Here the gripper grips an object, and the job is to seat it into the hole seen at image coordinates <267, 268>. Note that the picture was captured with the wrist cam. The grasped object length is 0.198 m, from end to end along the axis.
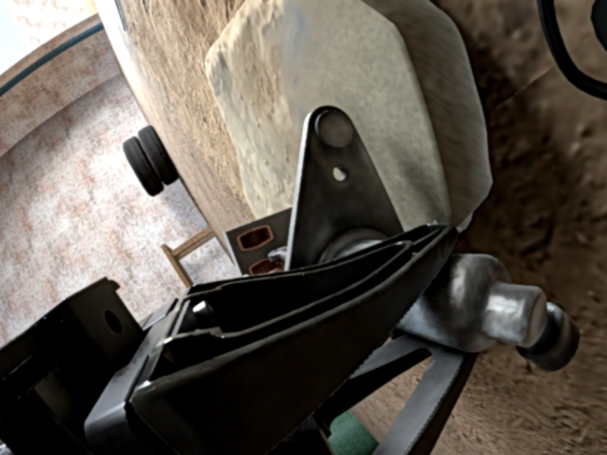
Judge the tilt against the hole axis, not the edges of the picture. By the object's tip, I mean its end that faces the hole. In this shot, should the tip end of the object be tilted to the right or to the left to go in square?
It should be tilted to the right.
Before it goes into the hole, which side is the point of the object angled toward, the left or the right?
It's angled toward the left.
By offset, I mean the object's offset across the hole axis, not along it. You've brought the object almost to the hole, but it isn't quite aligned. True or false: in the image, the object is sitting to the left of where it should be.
False
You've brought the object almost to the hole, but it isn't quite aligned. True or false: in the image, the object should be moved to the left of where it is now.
True
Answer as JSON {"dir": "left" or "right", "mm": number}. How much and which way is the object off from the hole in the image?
{"dir": "right", "mm": 5}
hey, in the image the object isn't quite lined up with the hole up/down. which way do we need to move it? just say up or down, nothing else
down
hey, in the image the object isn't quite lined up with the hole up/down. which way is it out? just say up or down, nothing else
up
